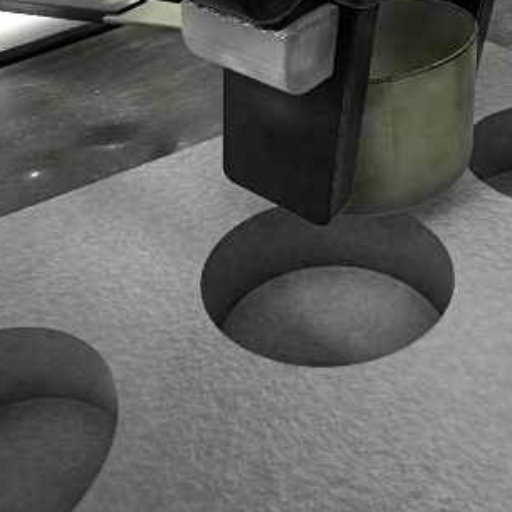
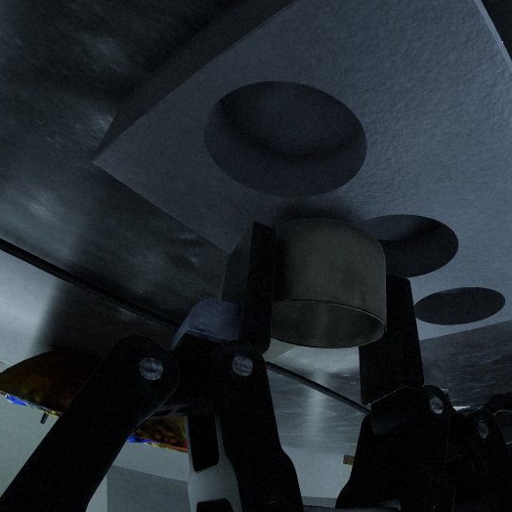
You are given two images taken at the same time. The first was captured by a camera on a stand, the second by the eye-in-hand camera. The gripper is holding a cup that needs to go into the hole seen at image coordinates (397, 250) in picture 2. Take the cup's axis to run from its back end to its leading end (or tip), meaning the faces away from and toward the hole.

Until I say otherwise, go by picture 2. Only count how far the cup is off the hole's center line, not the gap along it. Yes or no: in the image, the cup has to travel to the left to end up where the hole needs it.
No

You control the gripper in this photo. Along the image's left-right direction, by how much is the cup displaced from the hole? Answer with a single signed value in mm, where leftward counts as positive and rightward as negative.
+24.7 mm

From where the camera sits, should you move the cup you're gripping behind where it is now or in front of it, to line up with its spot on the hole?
Behind
